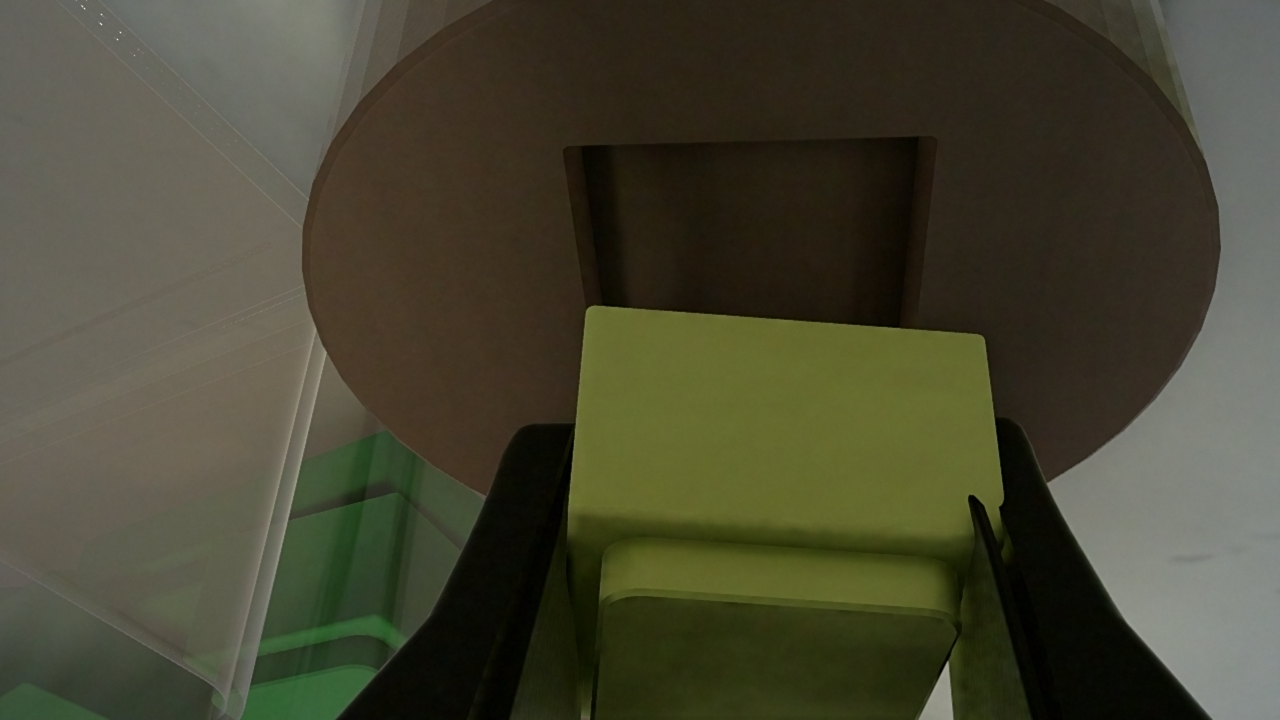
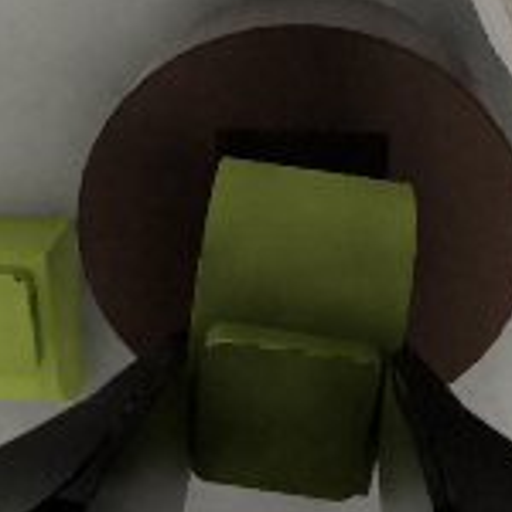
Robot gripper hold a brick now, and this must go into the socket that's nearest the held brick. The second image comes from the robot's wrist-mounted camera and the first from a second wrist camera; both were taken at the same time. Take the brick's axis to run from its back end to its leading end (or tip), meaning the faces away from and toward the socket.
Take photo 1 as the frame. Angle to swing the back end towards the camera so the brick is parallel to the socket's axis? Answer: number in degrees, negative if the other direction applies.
1
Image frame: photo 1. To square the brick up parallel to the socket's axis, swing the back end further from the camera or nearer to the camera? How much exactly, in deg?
nearer, 1°
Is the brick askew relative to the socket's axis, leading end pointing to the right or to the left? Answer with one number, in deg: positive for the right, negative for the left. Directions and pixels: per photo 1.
1
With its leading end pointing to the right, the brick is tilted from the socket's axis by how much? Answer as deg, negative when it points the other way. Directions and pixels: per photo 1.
1
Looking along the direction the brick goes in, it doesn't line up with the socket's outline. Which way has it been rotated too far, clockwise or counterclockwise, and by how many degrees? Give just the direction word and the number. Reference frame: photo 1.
clockwise 7
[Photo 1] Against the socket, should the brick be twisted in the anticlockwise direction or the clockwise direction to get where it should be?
anticlockwise
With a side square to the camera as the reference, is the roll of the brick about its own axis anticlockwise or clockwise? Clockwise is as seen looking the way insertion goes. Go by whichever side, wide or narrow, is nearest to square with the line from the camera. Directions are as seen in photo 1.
clockwise
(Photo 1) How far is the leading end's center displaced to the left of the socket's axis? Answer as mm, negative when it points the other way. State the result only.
0
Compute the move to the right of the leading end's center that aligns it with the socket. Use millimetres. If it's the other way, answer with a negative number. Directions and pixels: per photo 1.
0
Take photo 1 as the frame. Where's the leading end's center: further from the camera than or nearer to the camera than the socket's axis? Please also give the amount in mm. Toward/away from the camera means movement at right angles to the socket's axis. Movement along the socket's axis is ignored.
further, 1 mm
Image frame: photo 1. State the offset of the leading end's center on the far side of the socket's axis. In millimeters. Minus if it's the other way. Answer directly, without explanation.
1
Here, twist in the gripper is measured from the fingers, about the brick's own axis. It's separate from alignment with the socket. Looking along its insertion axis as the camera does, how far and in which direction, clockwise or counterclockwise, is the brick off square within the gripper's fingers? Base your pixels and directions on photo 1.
It's 8° clockwise off square in the fingers.
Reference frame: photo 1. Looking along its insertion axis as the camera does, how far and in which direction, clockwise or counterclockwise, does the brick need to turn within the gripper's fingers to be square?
It needs to turn 8° counterclockwise in the fingers.
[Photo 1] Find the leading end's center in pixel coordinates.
[750, 481]
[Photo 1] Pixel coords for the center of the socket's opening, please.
[751, 323]
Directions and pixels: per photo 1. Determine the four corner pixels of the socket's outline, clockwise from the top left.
[561, 146], [938, 135], [900, 462], [609, 465]
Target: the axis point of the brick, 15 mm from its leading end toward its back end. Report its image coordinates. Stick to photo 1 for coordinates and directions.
[750, 628]
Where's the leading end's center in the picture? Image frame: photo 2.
[296, 294]
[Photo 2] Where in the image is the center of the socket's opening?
[300, 245]
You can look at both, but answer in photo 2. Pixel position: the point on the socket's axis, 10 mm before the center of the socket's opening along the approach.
[297, 272]
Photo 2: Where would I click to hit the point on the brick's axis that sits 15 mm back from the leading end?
[292, 345]
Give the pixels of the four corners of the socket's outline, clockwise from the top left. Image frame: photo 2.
[214, 127], [390, 132], [379, 353], [220, 346]
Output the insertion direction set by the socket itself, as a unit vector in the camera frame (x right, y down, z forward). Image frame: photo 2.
[0.07, -0.33, 0.94]
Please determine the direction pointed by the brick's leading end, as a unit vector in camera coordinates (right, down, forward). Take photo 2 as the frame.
[0.05, -0.31, 0.95]
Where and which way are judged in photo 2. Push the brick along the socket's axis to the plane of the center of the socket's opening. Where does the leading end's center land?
[301, 242]
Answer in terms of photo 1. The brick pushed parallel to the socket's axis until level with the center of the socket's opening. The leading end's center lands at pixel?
[748, 328]
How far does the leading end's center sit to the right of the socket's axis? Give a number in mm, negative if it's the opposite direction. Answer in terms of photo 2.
0
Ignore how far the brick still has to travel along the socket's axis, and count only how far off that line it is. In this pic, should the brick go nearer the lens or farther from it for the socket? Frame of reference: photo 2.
Farther
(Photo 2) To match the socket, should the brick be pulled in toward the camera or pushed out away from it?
Pushed out
